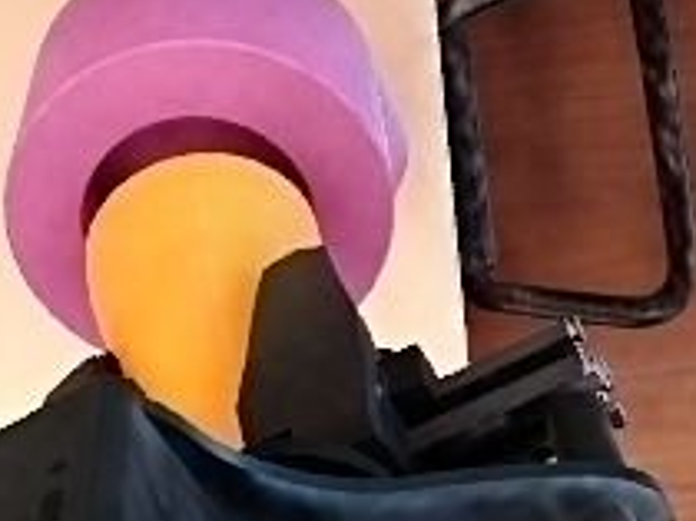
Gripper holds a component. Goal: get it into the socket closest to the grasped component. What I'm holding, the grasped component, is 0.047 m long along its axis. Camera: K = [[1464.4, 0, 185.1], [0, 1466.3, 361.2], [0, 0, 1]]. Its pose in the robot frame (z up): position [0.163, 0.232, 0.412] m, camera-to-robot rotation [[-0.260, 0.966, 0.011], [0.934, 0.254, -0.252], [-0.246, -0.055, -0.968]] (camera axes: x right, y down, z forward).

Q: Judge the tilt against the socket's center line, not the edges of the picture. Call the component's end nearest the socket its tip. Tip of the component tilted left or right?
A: Left
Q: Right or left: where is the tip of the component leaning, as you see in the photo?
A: left
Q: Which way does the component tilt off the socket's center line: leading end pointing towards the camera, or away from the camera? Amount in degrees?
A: 7.0 degrees towards
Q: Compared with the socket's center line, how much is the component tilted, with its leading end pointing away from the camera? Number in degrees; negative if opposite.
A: -7.0
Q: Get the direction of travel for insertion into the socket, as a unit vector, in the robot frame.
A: [-0.59, -0.32, -0.74]
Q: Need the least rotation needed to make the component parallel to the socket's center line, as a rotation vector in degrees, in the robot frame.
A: [8, -6, -3]
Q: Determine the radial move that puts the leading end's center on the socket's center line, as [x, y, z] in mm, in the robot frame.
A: [0.1, -0.7, 0.2]
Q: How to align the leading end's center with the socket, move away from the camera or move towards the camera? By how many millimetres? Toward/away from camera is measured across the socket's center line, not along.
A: 0 mm
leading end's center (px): [202, 244]
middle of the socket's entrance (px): [198, 222]
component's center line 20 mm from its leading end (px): [217, 331]
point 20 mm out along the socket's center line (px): [195, 293]
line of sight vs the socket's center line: 32.0 degrees
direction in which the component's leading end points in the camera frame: [-0.11, -0.70, 0.71]
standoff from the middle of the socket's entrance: 6 mm
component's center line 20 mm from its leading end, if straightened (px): [199, 319]
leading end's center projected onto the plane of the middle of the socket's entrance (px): [203, 223]
